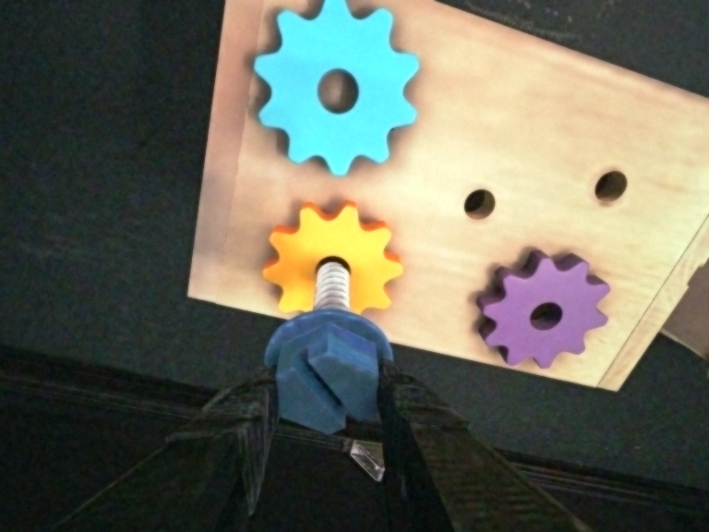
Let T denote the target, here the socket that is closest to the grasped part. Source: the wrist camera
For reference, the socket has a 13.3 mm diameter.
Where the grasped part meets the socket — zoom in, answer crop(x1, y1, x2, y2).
crop(290, 230, 420, 360)
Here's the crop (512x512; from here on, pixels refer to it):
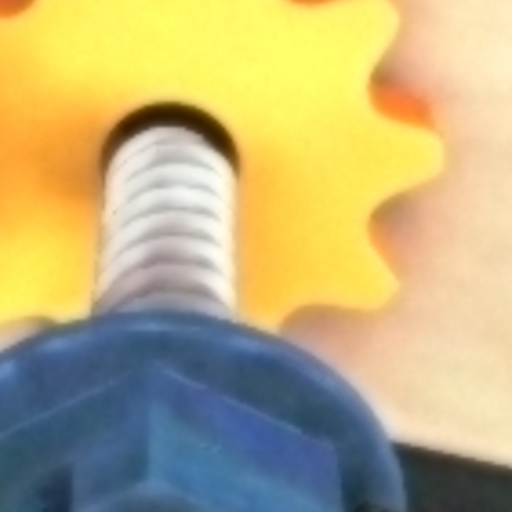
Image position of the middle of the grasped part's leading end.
[164, 175]
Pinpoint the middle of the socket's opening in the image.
[169, 167]
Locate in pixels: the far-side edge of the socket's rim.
[166, 229]
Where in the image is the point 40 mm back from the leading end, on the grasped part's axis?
[149, 451]
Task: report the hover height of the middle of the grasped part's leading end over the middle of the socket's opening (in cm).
0.22 cm
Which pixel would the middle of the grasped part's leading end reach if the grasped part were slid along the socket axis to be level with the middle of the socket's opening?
[164, 166]
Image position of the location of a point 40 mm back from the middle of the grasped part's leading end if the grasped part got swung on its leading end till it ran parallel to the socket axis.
[153, 407]
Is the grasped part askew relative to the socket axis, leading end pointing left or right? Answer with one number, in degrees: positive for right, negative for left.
0
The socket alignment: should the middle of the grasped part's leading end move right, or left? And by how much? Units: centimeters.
Right, 0.05 cm
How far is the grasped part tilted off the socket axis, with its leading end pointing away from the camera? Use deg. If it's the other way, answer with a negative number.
-6
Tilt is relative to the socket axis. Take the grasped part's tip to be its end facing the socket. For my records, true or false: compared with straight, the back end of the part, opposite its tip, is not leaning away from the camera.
False
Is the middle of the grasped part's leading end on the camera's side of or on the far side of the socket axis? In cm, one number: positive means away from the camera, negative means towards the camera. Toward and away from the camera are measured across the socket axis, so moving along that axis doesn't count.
-0.01
